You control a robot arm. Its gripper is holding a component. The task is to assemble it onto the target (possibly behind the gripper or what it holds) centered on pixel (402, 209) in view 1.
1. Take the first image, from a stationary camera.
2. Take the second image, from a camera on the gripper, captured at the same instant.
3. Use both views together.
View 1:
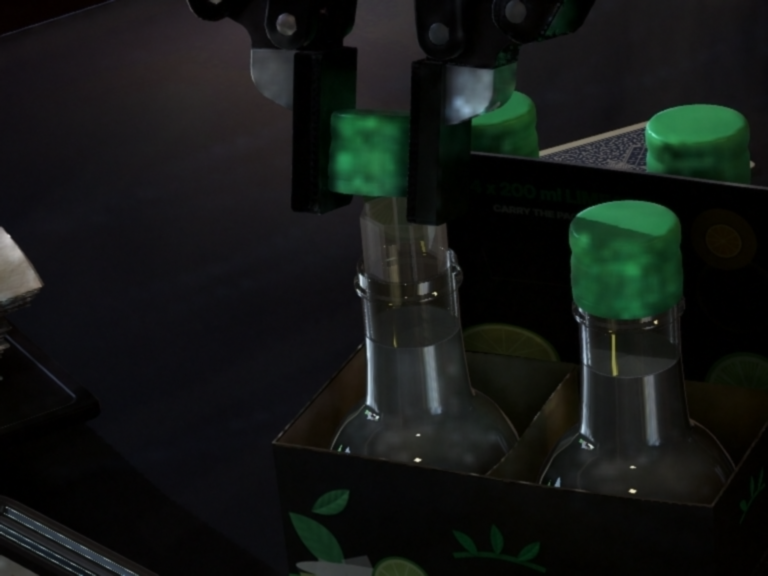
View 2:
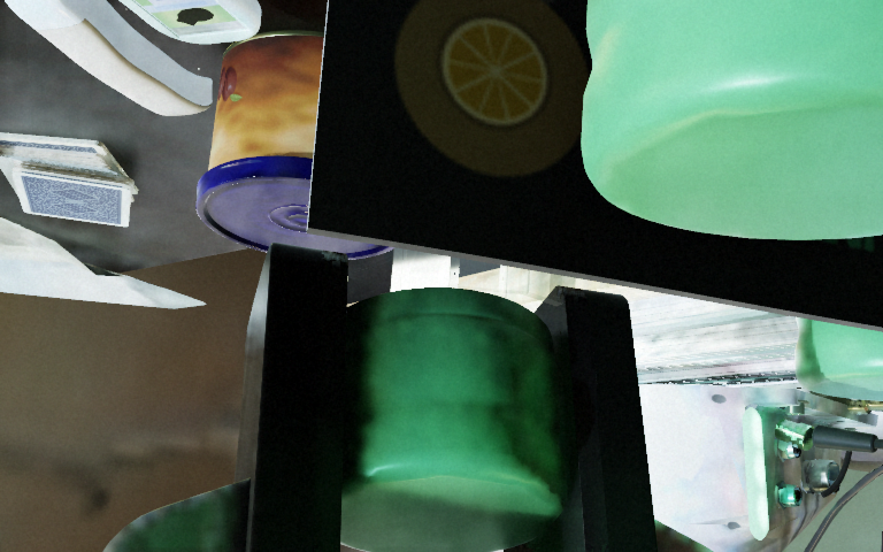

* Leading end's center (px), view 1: [381, 191]
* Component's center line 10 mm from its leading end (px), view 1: [383, 149]
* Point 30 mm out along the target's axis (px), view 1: [391, 91]
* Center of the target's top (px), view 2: [478, 307]
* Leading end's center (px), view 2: [433, 349]
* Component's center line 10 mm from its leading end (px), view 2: [435, 437]
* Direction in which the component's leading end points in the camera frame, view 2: [-0.02, -0.84, 0.55]
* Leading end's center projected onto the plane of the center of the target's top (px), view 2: [436, 304]
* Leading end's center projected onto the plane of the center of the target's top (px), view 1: [383, 210]

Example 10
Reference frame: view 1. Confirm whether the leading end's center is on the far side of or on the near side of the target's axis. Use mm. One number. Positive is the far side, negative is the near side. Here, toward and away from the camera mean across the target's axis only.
0

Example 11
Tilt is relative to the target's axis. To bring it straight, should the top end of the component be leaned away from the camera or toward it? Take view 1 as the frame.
Lean it 19 degrees toward the camera.

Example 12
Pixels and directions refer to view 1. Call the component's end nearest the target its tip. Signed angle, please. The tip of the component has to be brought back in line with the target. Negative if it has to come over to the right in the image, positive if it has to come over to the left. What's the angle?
-8°

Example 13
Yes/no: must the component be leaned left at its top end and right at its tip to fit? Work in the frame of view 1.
yes

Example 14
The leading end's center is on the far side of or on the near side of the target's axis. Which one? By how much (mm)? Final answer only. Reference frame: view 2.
0 mm
